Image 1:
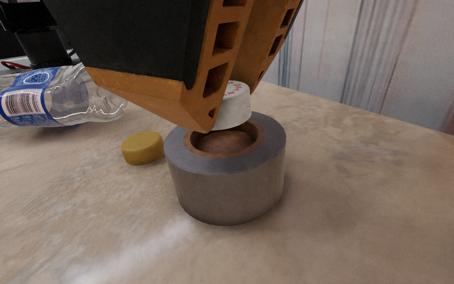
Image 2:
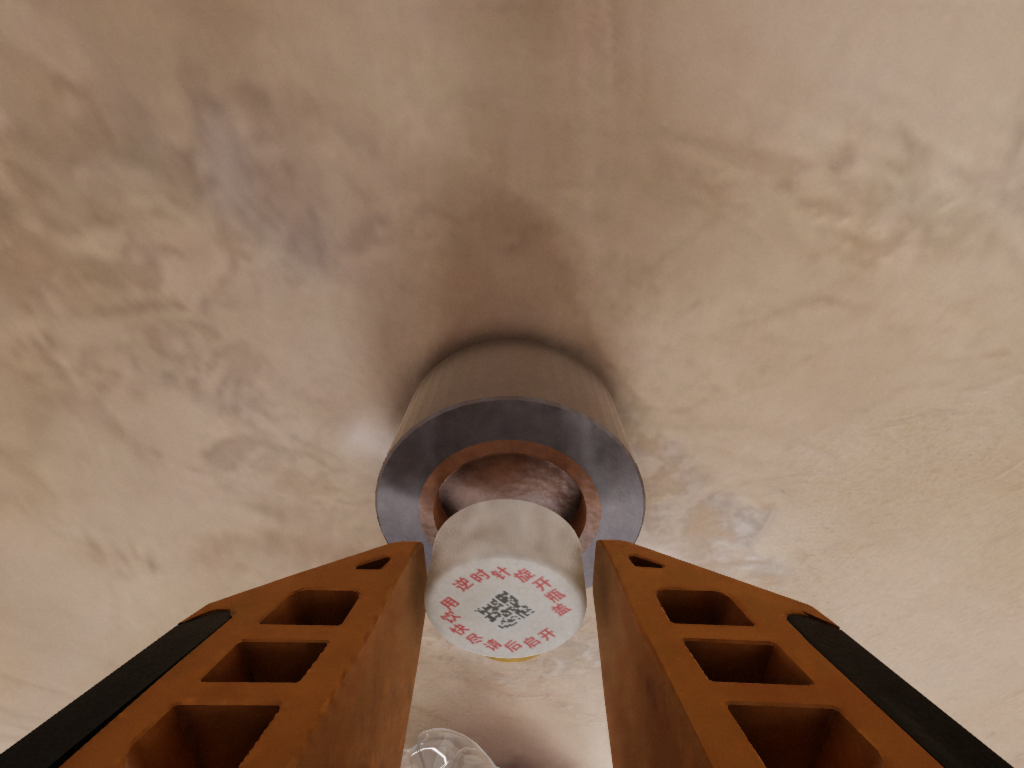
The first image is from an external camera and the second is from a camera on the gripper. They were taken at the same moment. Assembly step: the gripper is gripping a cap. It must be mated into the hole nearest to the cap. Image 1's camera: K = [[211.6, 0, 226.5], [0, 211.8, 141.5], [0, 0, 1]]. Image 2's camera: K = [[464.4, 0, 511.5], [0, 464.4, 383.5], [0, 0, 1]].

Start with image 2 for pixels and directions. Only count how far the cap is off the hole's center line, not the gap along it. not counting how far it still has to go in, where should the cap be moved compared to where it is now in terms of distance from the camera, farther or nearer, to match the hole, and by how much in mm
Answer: nearer, 2 mm
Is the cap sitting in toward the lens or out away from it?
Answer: out
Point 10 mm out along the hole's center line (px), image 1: (221, 115)
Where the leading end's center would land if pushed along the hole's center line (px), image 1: (221, 133)
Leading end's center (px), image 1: (219, 115)
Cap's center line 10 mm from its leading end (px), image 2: (505, 597)
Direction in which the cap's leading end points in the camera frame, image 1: [0.11, 0.85, 0.51]
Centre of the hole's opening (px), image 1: (223, 133)
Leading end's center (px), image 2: (507, 555)
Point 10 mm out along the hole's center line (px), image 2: (508, 550)
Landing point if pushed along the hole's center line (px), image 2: (508, 521)
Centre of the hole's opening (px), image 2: (509, 516)
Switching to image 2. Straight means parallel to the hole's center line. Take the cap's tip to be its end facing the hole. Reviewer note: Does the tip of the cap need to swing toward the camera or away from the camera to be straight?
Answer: The tip needs to swing 2° away from the camera.
